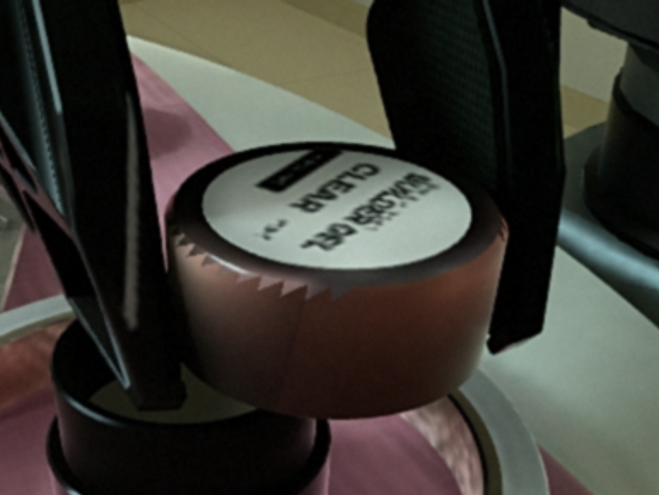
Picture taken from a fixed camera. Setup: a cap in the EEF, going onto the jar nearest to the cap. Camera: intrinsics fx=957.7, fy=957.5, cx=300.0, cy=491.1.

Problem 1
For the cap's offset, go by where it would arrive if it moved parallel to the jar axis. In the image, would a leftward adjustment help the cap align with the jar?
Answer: Yes

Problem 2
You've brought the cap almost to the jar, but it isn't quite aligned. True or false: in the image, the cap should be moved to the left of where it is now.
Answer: True

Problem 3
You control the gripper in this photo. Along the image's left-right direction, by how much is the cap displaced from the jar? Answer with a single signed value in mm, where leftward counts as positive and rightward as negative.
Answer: -17 mm

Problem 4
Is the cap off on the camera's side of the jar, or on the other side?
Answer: the camera's side

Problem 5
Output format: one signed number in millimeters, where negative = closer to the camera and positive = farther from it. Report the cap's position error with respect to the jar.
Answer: -2

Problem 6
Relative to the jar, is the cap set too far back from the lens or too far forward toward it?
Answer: Too far forward toward the lens, 2 mm.
